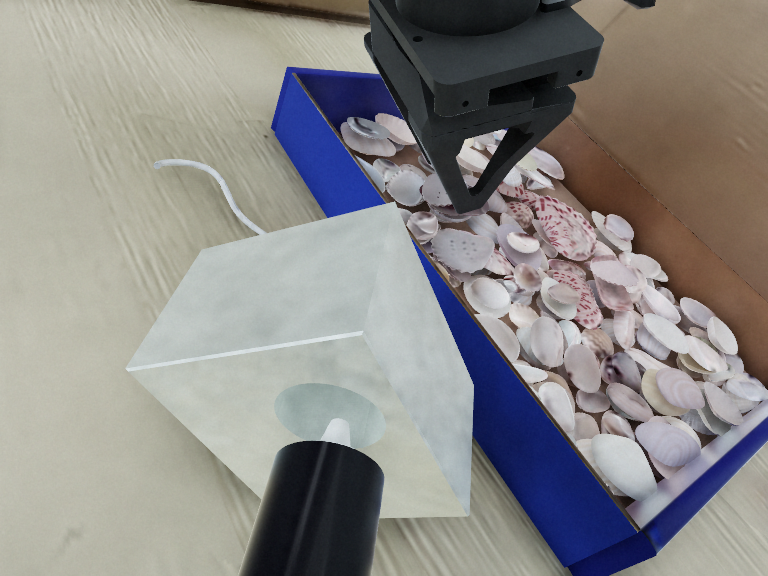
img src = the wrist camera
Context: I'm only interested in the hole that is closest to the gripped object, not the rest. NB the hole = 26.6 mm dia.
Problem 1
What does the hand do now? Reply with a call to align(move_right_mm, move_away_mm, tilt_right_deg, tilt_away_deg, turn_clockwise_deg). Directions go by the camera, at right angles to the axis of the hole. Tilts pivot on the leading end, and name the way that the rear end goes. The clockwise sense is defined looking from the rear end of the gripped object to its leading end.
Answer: align(-2.6, 1.5, -1, 1, 0)
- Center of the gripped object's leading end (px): [339, 423]
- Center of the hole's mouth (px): [329, 418]
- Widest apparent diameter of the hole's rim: 114 px
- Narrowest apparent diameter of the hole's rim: 62 px
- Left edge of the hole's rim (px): [274, 404]
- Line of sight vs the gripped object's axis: 57 deg
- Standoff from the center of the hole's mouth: 1.7 mm
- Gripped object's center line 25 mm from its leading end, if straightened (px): [312, 534]
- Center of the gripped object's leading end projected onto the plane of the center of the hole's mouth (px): [341, 417]
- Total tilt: 2 deg
